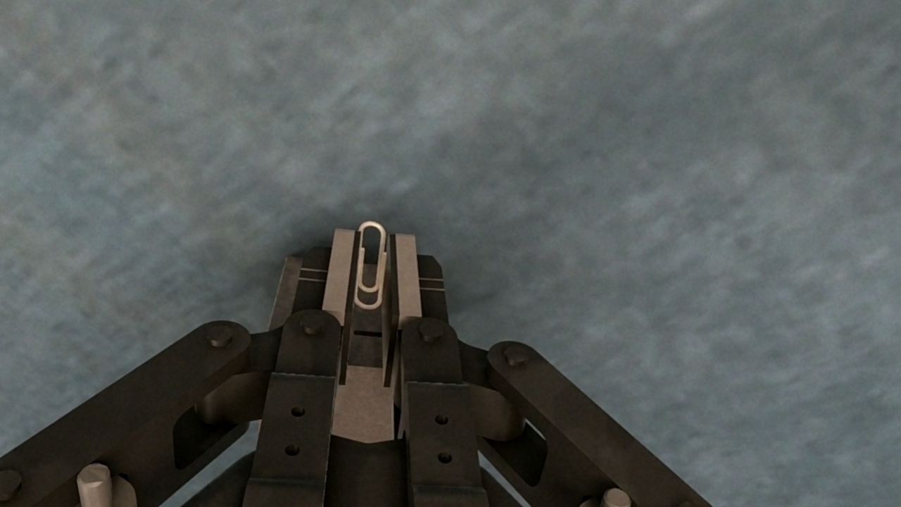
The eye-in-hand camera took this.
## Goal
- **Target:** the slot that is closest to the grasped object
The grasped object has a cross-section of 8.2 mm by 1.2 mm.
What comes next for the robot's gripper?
Roll the grasped object 9.8° counterclockwise, as seen from its back end. Move the grasped object 2 mm right and 4 mm closer to the camera. Then push it straight in.

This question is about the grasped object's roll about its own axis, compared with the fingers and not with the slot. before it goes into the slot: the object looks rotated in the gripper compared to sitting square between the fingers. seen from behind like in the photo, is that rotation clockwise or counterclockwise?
clockwise

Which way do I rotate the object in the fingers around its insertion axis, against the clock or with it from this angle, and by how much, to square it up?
Against the clock, 11.8°

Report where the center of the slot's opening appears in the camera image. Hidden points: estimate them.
(369, 333)

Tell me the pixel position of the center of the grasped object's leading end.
(366, 308)

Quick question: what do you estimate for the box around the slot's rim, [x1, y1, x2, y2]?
[353, 330, 386, 337]

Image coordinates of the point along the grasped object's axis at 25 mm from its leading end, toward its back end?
(373, 233)

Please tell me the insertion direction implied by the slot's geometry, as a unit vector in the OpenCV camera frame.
[-0.13, 0.83, 0.54]

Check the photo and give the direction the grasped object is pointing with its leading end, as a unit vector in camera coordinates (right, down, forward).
[-0.14, 0.82, 0.55]

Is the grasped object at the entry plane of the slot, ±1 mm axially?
no

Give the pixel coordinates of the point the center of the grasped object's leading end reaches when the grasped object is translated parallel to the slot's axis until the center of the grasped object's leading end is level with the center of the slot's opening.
(364, 323)
